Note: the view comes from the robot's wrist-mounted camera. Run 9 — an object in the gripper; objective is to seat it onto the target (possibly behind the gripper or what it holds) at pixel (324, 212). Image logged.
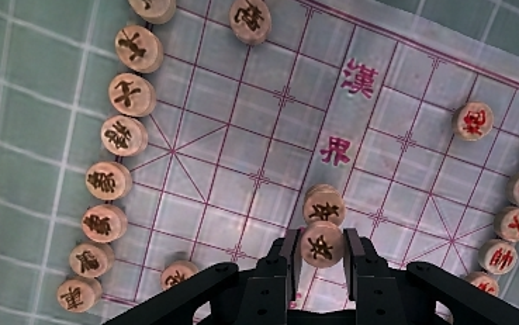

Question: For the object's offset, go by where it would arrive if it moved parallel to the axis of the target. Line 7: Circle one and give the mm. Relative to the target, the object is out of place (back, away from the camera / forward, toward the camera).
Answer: Back, away from the camera, 15 mm

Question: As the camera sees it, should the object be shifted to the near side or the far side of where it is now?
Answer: the near side

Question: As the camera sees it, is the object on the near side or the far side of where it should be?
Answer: the far side

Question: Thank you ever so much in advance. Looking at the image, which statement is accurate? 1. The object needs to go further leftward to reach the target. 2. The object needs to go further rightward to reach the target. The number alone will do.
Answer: 2

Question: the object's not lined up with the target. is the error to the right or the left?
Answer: to the left

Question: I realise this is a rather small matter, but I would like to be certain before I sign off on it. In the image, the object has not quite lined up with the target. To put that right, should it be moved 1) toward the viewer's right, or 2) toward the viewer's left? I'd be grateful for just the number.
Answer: 1
